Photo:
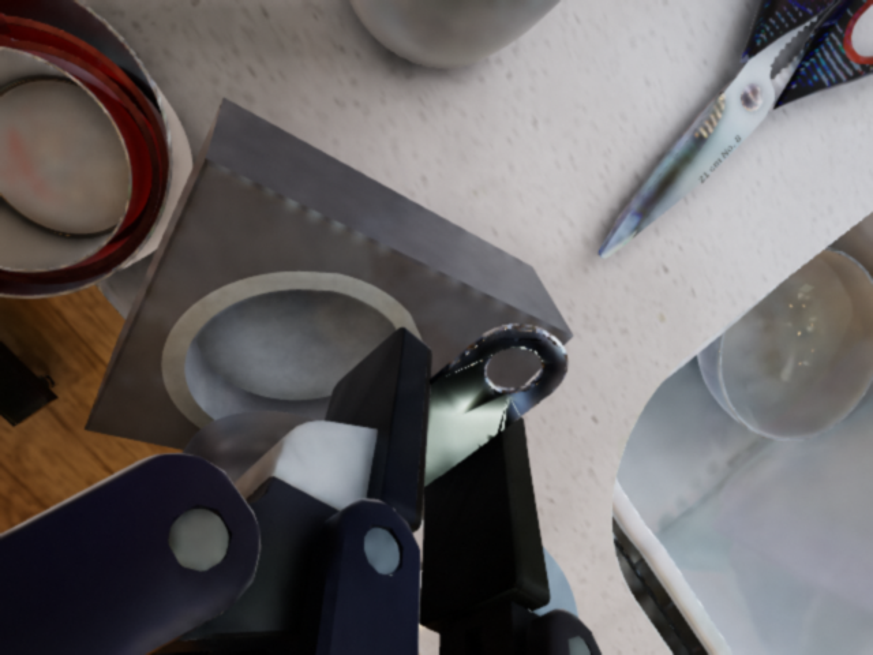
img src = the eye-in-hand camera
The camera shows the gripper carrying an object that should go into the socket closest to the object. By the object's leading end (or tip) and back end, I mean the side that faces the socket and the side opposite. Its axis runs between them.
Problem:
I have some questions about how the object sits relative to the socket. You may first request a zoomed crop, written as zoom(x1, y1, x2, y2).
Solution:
zoom(20, 170, 460, 610)
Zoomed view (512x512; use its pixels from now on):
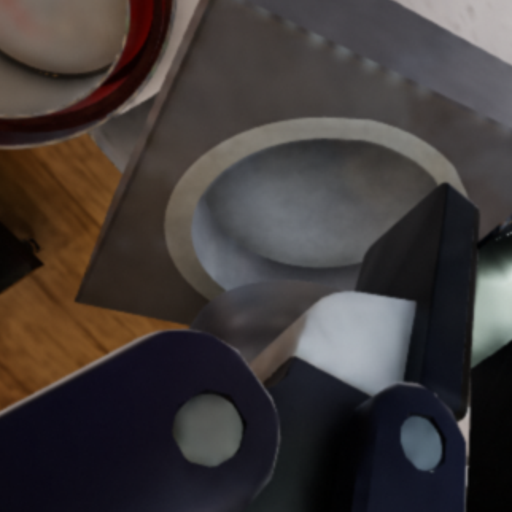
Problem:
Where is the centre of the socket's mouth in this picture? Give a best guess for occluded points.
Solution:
(328, 237)
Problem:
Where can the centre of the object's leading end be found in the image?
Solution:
(306, 355)
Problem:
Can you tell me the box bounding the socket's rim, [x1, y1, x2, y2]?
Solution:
[192, 138, 450, 316]
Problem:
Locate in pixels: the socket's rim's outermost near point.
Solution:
(329, 136)
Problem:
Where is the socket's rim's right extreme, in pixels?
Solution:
(450, 234)
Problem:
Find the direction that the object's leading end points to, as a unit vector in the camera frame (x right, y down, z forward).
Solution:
[0.02, -0.59, 0.81]
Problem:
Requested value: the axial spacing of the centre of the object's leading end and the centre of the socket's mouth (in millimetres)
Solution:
13 mm
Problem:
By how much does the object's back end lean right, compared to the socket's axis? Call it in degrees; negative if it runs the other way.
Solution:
-14
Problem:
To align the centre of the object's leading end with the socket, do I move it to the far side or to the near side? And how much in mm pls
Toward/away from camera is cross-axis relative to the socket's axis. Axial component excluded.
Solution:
Near side, 26 mm
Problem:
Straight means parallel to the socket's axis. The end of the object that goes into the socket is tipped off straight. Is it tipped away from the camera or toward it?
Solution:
away
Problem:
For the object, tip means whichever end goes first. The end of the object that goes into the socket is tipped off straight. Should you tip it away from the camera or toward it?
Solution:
toward
